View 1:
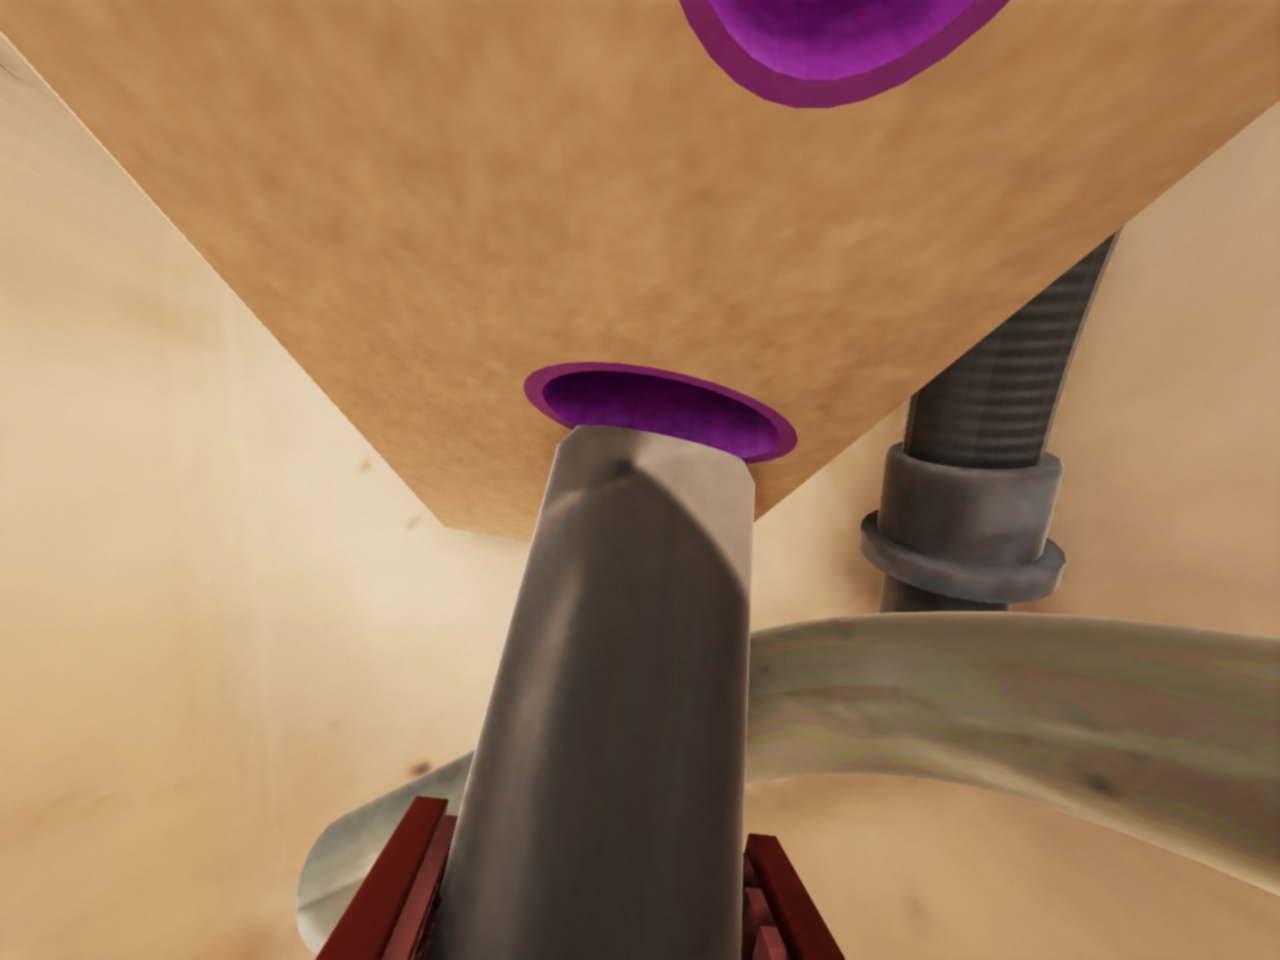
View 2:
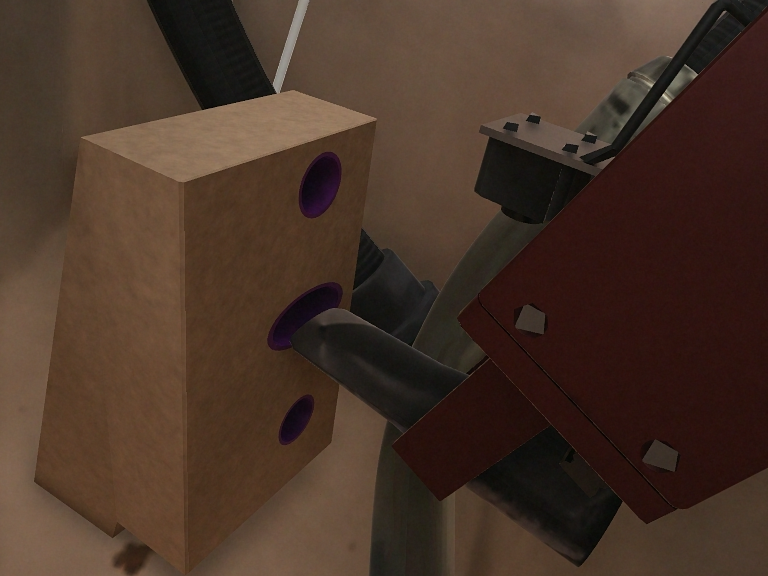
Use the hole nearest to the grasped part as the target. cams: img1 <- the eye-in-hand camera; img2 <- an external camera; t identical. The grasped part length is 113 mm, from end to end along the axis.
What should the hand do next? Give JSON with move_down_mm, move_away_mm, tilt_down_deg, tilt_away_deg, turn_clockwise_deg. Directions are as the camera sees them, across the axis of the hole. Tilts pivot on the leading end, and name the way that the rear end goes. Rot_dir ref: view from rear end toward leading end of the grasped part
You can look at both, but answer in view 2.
{"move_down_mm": -1.8, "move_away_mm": -2.4, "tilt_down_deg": -6, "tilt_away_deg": -5, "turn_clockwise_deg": 0}
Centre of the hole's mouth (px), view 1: (663, 420)
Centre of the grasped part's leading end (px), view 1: (661, 445)
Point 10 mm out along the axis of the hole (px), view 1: (655, 478)
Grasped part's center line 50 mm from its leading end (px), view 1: (603, 833)
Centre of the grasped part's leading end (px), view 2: (314, 324)
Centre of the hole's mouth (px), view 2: (307, 315)
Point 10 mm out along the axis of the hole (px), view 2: (330, 326)
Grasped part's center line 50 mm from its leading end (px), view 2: (430, 401)
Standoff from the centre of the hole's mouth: 3 mm
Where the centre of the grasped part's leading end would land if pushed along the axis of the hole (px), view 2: (308, 321)
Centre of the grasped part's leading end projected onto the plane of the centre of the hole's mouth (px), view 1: (663, 431)
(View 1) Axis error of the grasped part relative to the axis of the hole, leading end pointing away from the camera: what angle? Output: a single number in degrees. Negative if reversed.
-7
